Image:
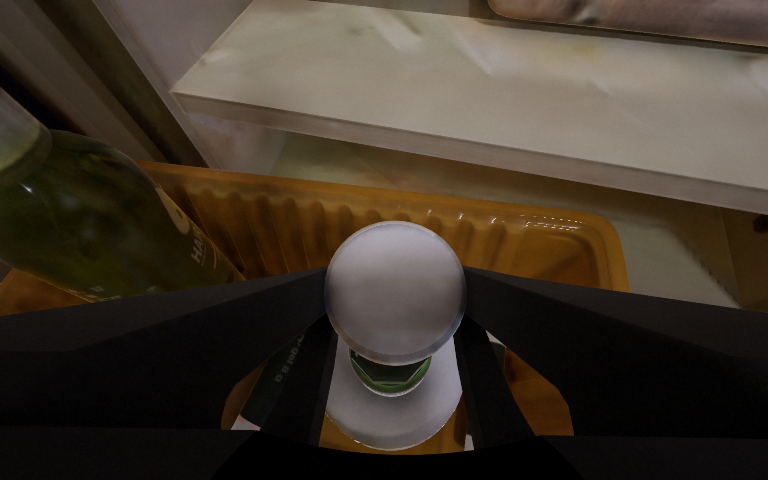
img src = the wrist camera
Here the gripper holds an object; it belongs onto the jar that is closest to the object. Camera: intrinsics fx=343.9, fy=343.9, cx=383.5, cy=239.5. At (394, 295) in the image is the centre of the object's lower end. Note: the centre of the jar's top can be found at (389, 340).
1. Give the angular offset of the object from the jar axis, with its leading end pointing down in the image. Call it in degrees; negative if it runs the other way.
-7.0
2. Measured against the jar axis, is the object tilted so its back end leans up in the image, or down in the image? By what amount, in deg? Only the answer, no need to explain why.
down, 7.0°
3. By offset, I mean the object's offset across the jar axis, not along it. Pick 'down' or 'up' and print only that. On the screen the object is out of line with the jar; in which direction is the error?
up
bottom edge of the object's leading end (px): (395, 365)
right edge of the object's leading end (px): (461, 294)
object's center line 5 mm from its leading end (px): (394, 289)
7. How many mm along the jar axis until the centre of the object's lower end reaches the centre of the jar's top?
Hard to tell when looking along the axis: about 32 to 45 mm. A side view would help.
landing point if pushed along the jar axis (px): (395, 333)
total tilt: 7.0°
